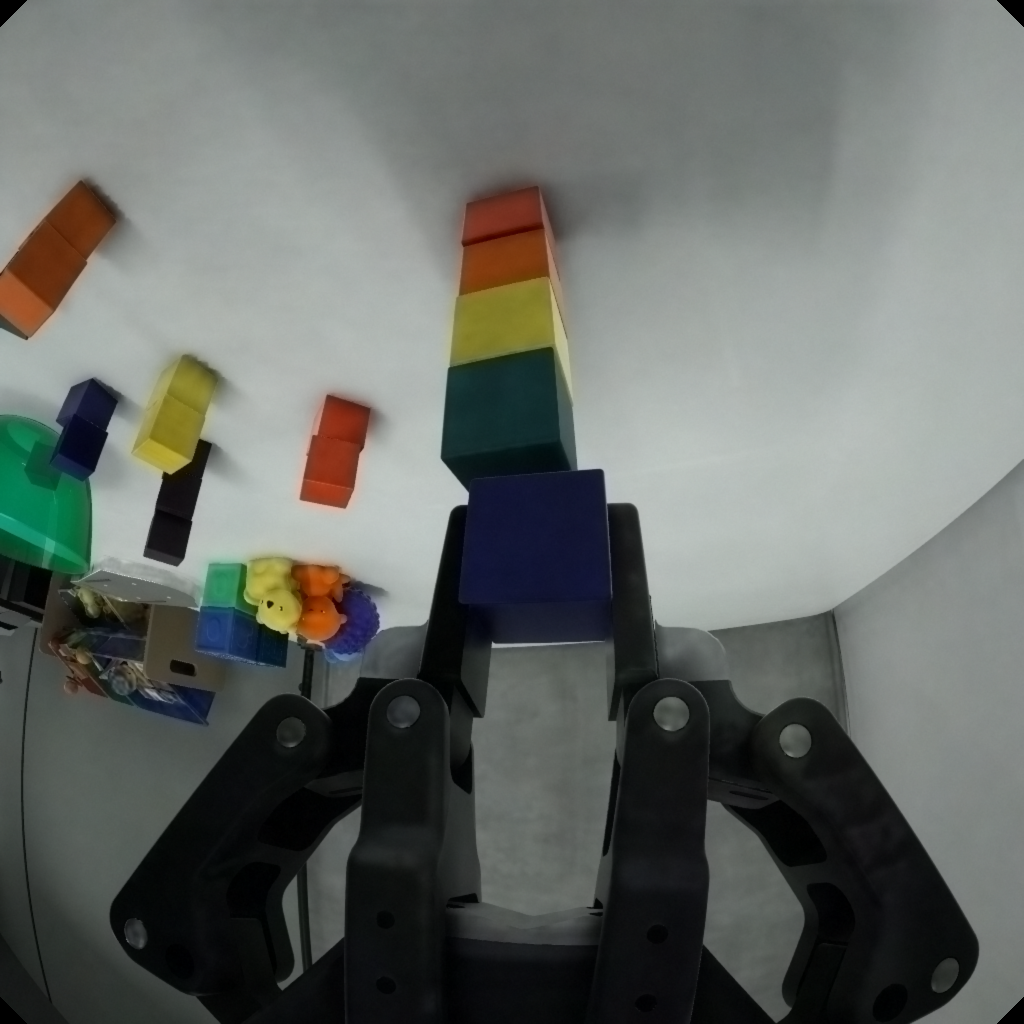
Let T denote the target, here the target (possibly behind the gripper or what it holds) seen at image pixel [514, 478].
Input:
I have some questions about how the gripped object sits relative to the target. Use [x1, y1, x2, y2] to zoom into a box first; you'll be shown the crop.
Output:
[400, 380, 740, 720]
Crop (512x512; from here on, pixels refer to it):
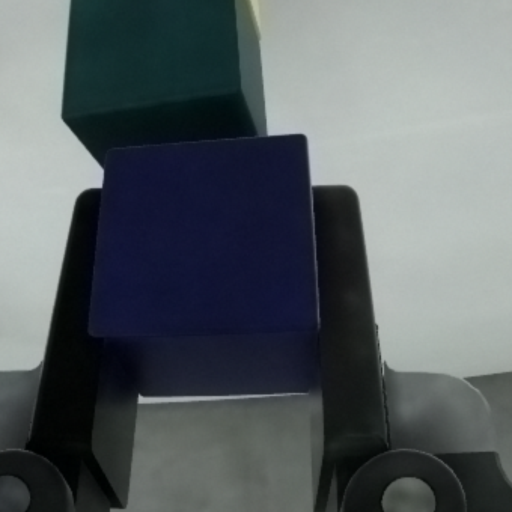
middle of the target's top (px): (172, 148)
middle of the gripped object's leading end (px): (219, 191)
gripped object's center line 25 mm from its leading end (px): (216, 365)
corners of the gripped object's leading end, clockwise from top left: (104, 146), (307, 129), (314, 230), (149, 240)
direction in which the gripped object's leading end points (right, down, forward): [0.04, -0.85, 0.52]
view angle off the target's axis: 62°
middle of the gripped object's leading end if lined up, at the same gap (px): (173, 201)
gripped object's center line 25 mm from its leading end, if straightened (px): (225, 371)
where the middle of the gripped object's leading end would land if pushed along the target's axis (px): (216, 137)

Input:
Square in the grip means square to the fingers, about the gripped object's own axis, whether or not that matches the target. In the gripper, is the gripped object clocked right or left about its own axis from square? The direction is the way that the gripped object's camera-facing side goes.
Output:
left

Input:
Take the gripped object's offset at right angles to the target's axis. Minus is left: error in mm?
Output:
6.4 mm

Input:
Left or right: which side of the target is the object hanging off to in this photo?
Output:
right

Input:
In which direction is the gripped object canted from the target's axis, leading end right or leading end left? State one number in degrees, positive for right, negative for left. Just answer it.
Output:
+3

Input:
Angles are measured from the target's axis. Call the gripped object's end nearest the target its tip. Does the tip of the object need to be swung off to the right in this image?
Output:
No.

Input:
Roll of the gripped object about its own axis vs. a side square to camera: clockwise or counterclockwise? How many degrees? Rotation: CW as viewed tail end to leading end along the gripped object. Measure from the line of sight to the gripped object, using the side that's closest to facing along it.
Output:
counterclockwise, 9°

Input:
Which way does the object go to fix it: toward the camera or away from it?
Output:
Away from the camera, 2.9 mm.

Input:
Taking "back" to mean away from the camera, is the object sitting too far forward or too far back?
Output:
too far forward

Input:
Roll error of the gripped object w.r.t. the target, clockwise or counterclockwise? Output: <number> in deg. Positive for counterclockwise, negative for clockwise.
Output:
-4

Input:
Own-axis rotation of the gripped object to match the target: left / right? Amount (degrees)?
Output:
left, 4°

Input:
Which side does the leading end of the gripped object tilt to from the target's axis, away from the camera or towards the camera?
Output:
away
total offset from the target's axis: 7.1 mm
